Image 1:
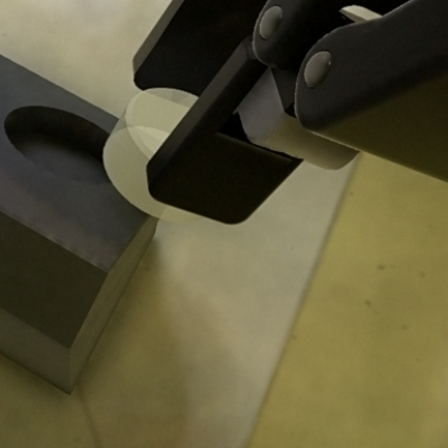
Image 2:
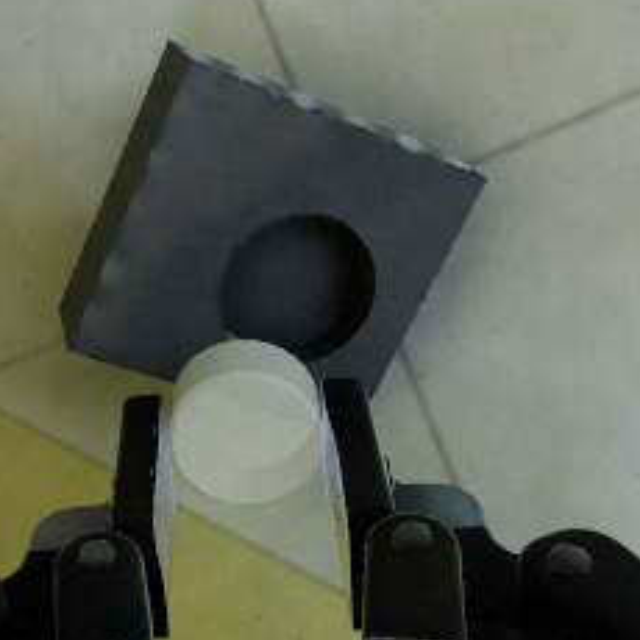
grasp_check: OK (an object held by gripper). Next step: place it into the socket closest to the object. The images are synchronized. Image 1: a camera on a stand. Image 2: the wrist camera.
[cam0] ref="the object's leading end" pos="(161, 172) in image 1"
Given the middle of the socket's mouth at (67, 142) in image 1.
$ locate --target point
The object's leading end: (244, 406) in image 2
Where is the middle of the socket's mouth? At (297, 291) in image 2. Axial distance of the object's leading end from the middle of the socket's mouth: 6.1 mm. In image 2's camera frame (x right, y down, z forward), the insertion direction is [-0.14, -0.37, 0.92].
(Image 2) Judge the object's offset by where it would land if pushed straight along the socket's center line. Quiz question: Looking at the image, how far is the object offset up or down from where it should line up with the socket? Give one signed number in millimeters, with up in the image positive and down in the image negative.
-19.5 mm
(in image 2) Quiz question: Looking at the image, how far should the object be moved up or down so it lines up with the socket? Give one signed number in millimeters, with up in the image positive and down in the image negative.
+19.5 mm
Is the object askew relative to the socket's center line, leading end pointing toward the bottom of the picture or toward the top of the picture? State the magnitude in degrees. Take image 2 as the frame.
1 degree up
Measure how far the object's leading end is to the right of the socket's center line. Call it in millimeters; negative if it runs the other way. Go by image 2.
-10.6
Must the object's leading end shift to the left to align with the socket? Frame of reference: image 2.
No
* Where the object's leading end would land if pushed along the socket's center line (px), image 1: (150, 194)
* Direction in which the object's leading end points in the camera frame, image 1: [-0.33, 0.64, 0.69]
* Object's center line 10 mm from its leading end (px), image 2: (244, 434)
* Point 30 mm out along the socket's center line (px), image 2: (352, 362)
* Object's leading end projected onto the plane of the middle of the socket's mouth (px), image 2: (236, 391)
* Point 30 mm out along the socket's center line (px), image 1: (117, 25)
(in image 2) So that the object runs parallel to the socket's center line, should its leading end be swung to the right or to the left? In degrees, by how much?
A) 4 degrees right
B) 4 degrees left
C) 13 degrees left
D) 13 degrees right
C
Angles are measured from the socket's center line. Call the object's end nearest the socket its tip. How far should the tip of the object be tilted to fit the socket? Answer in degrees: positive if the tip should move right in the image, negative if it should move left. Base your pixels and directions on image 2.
-13°
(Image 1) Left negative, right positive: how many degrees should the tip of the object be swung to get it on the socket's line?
4°
